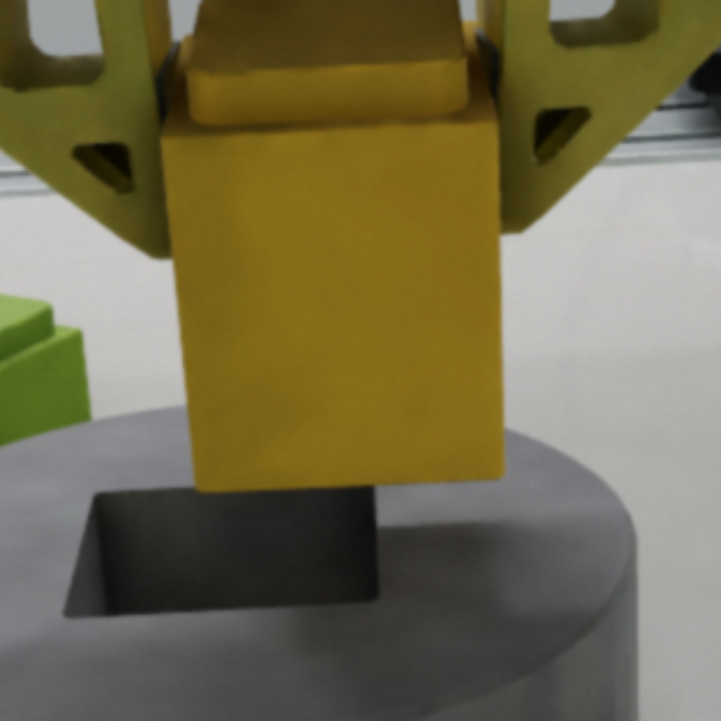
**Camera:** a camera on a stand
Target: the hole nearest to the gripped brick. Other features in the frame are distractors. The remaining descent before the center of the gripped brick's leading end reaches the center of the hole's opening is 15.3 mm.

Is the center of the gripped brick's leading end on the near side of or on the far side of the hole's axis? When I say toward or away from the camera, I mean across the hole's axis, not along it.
Near side
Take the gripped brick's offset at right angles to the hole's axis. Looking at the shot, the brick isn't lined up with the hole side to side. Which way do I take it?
Left
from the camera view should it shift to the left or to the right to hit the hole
to the left
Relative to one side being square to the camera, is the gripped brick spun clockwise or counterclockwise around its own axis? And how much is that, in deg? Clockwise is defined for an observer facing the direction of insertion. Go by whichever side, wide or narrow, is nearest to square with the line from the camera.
1.6° clockwise
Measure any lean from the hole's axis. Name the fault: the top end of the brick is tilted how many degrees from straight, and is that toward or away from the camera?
5.9 degrees toward the camera
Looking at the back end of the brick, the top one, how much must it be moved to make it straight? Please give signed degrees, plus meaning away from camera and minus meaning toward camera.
+5.9°
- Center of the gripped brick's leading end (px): (350, 415)
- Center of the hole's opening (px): (227, 543)
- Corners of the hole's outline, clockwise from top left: (94, 492), (374, 476), (379, 601), (61, 619)
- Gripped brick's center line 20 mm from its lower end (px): (340, 244)
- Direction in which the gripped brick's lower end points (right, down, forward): [0.05, 0.88, 0.48]
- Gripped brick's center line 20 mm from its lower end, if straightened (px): (339, 238)
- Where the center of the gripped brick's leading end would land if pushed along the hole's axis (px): (358, 544)
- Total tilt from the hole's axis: 5.9°
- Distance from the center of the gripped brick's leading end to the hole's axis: 15 mm
